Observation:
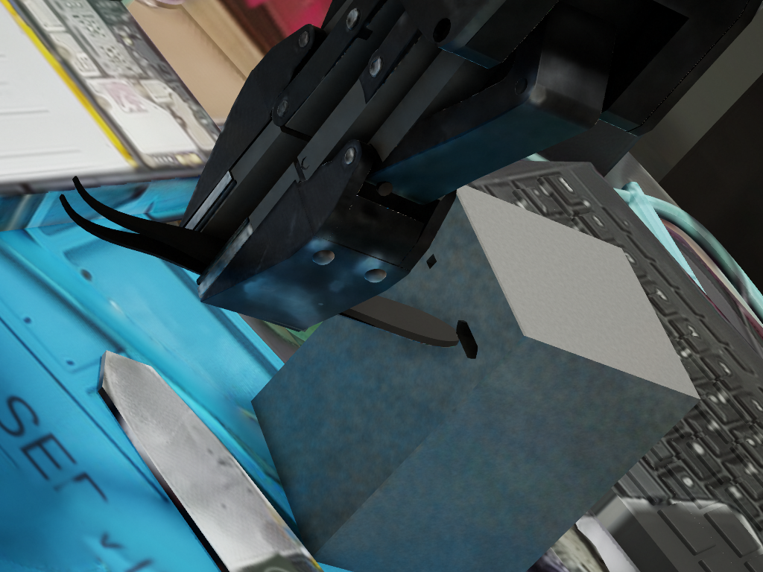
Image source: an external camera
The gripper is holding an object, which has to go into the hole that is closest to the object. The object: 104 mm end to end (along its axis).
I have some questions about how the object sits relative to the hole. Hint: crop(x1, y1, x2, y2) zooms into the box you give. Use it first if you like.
crop(280, 220, 560, 500)
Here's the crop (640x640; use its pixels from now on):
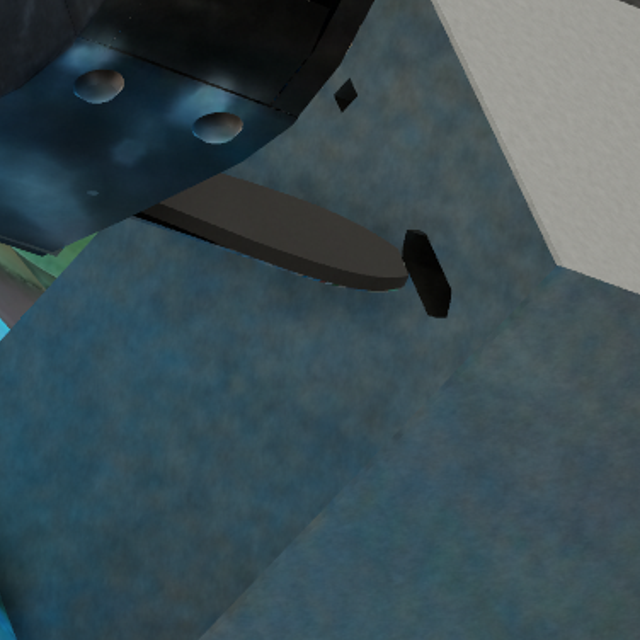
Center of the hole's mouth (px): x=426, y=273
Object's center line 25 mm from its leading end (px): x=204, y=205
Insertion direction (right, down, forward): [0.74, 0.27, 0.62]
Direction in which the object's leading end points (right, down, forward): [0.78, 0.27, 0.57]
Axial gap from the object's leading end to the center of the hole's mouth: 11.9 mm
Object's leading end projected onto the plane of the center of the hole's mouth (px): x=480, y=298
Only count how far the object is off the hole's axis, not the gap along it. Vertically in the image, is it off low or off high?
Low
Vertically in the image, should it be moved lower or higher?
Higher
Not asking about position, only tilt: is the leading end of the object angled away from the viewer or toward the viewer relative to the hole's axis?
Toward
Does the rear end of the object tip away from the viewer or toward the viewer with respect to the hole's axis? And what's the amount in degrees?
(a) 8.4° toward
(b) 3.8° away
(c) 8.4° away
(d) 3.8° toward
b
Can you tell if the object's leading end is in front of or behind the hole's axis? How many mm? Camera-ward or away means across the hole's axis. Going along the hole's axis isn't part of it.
In front, 9.3 mm
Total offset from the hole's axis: 9.4 mm
